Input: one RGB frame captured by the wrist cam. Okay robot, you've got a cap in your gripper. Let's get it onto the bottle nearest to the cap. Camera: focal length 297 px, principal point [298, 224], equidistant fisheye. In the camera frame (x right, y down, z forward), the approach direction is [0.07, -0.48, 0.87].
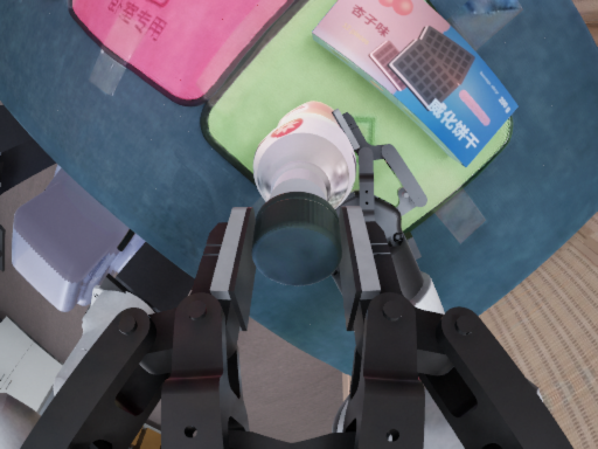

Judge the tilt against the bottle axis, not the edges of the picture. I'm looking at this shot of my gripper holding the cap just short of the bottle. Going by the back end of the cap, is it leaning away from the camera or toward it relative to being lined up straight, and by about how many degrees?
Away from the camera, 10°
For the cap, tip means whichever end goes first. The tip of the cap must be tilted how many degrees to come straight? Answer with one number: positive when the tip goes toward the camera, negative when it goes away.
-10°
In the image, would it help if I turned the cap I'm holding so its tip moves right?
Yes
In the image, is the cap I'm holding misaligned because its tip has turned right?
No
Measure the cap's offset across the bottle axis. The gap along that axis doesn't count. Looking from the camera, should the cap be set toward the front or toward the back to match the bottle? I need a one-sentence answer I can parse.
It should be set toward the back.
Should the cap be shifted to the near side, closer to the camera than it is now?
No
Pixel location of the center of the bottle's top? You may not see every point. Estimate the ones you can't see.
[297, 206]
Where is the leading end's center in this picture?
[297, 225]
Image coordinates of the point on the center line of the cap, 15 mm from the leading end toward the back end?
[296, 254]
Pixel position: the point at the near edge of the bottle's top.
[302, 178]
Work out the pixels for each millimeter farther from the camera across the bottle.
2.0
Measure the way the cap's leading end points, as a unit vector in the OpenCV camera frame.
[0.01, -0.64, 0.77]
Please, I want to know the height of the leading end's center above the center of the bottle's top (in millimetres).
25.0 mm
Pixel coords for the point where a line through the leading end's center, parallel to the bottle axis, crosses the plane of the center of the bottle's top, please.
[301, 198]
